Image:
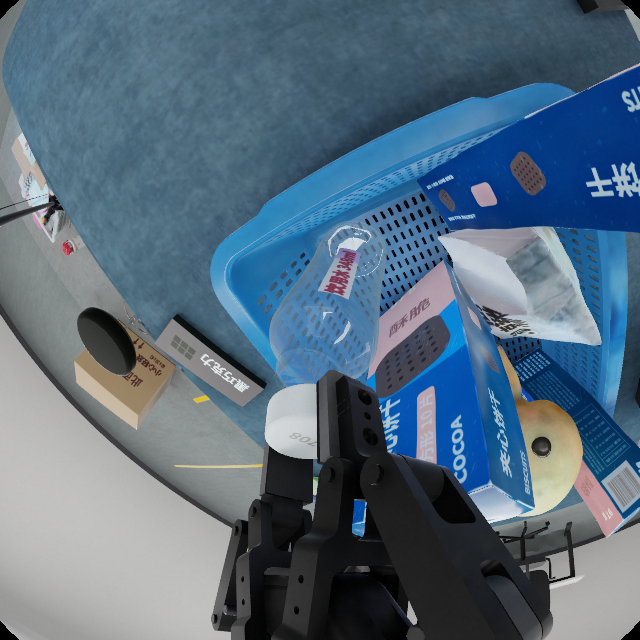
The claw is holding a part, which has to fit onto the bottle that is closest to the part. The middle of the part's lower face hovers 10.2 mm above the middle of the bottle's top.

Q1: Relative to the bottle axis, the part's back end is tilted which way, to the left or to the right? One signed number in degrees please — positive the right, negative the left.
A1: 15
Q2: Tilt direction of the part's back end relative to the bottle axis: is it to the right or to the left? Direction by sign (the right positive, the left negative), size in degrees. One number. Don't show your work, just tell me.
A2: 15
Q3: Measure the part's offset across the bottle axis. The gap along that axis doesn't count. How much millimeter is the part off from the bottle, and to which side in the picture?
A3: 5 mm to the right
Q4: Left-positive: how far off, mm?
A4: -5 mm
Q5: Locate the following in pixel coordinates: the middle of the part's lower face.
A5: [309, 408]
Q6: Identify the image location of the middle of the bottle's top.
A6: [305, 387]
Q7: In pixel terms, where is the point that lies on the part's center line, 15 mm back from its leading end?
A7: [309, 438]
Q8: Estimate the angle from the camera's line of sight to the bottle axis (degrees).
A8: 50°
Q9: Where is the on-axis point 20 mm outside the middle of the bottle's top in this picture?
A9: [292, 422]
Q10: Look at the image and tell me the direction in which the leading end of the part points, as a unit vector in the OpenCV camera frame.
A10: [-0.02, -0.62, 0.79]
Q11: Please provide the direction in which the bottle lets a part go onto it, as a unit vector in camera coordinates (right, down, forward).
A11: [0.23, -0.56, 0.80]
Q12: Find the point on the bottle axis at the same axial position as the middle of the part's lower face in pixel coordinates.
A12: [298, 404]
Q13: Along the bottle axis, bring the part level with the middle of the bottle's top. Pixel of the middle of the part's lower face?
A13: [315, 391]
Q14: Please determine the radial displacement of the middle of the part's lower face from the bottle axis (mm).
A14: 5 mm
